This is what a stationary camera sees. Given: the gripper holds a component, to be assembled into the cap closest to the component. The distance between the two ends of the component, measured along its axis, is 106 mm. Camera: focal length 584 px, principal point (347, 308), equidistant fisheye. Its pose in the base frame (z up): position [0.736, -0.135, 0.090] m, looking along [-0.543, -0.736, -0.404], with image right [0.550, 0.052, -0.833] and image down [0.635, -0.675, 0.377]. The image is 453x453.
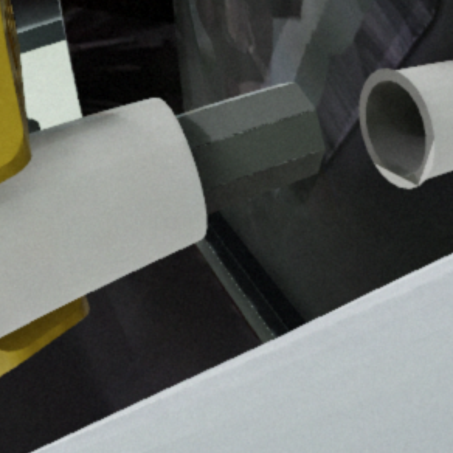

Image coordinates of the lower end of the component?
(298, 128)
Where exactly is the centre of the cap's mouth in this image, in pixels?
(394, 128)
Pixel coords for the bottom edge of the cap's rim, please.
(407, 176)
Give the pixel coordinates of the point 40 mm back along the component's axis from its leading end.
(72, 206)
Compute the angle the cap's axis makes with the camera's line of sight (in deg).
56°
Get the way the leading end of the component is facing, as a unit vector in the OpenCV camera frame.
[0.83, -0.39, 0.39]
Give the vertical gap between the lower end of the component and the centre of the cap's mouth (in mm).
19.2 mm
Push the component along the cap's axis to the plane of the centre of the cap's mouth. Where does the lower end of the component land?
(388, 104)
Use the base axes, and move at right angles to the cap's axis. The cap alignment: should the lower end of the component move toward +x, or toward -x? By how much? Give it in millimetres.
+x, 2.6 mm
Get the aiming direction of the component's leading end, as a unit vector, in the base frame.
[0.00, 0.02, -1.00]
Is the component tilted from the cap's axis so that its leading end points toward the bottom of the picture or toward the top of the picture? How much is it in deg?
up, 1°
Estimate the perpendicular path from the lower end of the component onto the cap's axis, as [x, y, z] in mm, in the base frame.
[2.6, -4.1, 0.0]
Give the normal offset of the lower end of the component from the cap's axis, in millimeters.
4.8 mm
